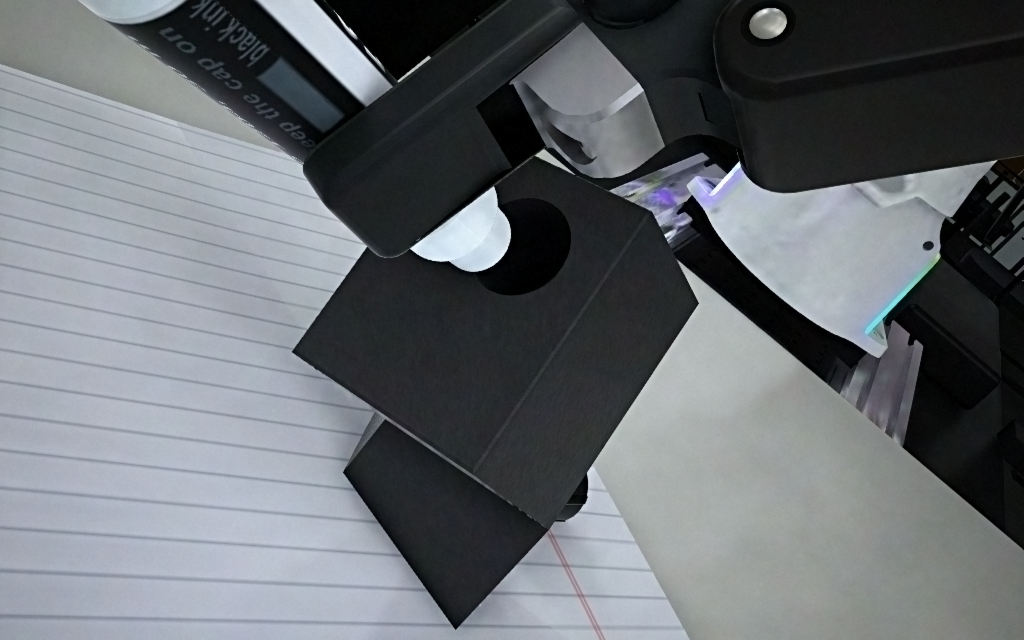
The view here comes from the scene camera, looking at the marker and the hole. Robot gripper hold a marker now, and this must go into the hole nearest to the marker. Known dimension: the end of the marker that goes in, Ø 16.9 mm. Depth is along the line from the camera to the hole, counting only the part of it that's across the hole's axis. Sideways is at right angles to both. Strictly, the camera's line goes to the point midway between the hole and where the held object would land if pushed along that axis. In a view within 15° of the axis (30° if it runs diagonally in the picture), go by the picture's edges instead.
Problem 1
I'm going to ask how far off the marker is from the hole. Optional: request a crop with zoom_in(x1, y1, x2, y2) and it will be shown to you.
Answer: zoom_in(210, 0, 670, 460)
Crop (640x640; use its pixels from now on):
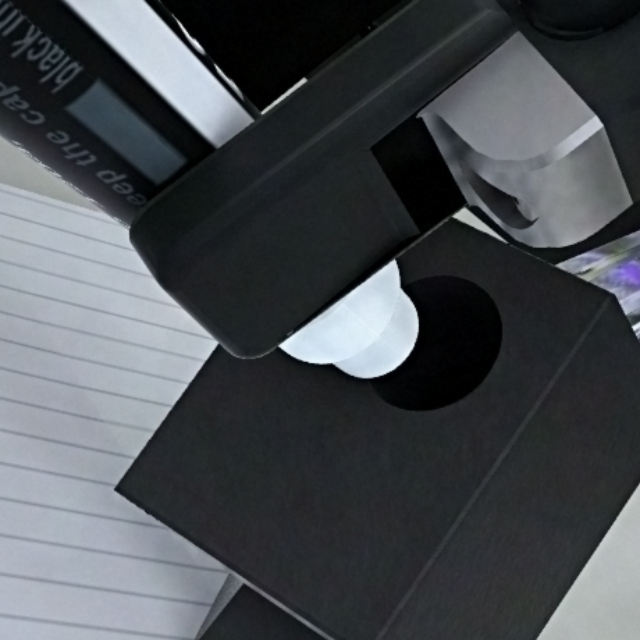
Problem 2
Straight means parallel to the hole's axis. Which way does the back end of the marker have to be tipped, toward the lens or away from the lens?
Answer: Away from the lens
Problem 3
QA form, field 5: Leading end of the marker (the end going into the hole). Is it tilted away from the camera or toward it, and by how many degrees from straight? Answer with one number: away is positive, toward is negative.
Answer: 5°
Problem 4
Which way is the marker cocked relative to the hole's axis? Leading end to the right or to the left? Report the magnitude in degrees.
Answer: right, 4 deg
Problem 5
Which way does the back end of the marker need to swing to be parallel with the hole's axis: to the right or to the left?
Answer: right
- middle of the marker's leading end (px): [372, 331]
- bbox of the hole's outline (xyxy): [360, 275, 502, 410]
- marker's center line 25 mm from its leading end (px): [285, 252]
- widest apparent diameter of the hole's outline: 150 px
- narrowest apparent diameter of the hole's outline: 125 px
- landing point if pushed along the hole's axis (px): [400, 365]
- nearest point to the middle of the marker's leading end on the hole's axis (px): [403, 306]
